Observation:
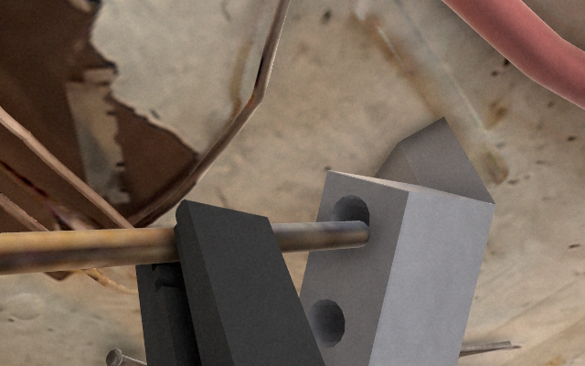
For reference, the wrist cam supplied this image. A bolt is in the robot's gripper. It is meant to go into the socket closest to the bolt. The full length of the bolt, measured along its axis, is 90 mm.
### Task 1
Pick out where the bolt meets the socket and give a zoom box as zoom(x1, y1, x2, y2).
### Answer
zoom(250, 130, 420, 300)
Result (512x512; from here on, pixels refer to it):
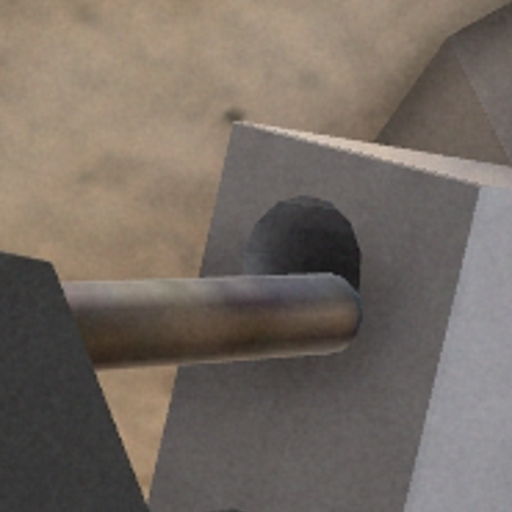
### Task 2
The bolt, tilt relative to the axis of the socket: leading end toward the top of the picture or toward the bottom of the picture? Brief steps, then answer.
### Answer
Leading end at (339, 312)
20 mm back along its center line: (143, 324)
If it were straight, that would be at (157, 302)
The difference has a component of 22.8 px toward the bottom of the picture
At about 15.76 px/mm, that's 22.8 / 15.76 = 1.4 mm
Its back end leans asin(1.4 / 20) = 4° that way, so its leading end points toward the top of the picture
Answer: Up
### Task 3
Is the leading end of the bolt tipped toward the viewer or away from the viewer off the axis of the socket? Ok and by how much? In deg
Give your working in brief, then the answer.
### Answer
If it were straight, the bolt would be seen about 35° from end-on
It's seen about 38° from end-on
Its back end leans 38 - 35 = 3° away from the viewer, so its leading end points toward the viewer
Answer: 3° toward
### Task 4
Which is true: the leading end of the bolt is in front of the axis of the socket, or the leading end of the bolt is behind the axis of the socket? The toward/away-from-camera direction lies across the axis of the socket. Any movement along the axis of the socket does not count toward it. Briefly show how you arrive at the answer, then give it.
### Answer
Leading end at (339, 312), socket at (300, 269)
Gap along the axis ≈ 1.3 mm
Pushed straight in, it lands at (350, 313)
Its miss has a component of 53.1 px toward the viewer
Scale that way ≈ 11.43 px/mm
Offset = 53.1 / 11.43 = 4.6 mm
Answer: In front
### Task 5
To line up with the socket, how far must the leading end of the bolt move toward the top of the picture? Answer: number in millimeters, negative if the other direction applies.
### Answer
+2.9
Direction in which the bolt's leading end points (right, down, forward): [0.70, 0.02, 0.72]
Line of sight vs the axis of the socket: 36°
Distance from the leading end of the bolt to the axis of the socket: 5.5 mm
